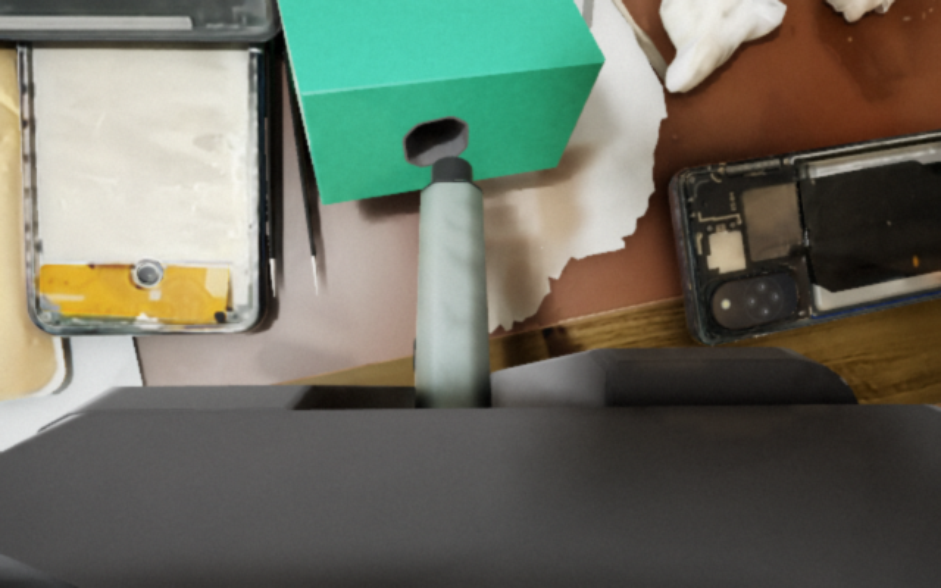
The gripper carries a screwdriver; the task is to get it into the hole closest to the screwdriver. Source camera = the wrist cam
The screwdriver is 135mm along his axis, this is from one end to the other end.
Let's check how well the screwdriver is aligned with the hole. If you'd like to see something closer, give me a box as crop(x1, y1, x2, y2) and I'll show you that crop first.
crop(270, 50, 630, 410)
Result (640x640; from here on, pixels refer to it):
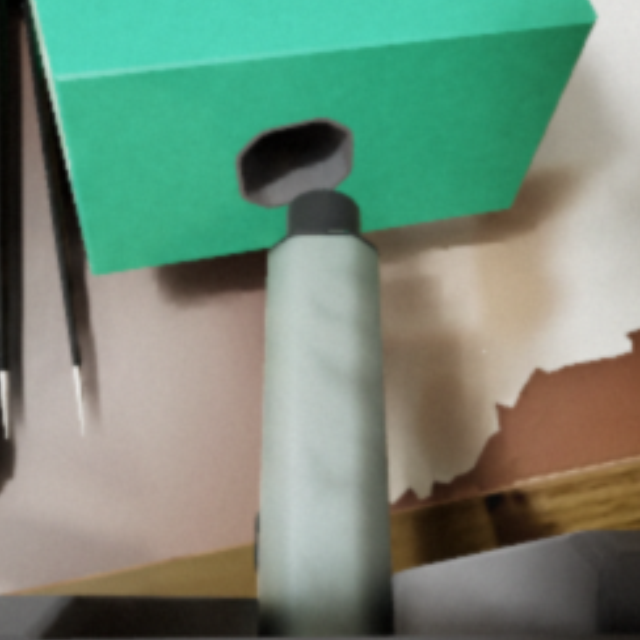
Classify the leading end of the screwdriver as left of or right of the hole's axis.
right
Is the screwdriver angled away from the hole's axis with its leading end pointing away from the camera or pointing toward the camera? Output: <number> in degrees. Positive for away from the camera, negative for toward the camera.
9
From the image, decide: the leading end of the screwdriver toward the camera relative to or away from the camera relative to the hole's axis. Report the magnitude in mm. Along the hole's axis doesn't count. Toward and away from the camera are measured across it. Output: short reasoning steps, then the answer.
Leading end at (323, 210), hole at (295, 165)
Gap along the axis ≈ 11.8 mm
Pushed straight in, it lands at (303, 153)
Its miss has a component of 8.6 px toward the camera
Scale that way ≈ 3.97 px/mm
Offset = 8.6 / 3.97 = 2.2 mm
=> toward, 2.2 mm
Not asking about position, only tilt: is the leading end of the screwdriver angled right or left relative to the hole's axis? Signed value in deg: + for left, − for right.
-14
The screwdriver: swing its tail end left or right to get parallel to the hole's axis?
right
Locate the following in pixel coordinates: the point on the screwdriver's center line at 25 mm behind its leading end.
(324, 340)
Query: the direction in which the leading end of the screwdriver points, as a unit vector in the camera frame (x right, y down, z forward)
[-0.02, -0.87, 0.49]
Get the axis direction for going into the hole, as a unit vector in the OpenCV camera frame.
[-0.29, -0.88, 0.37]
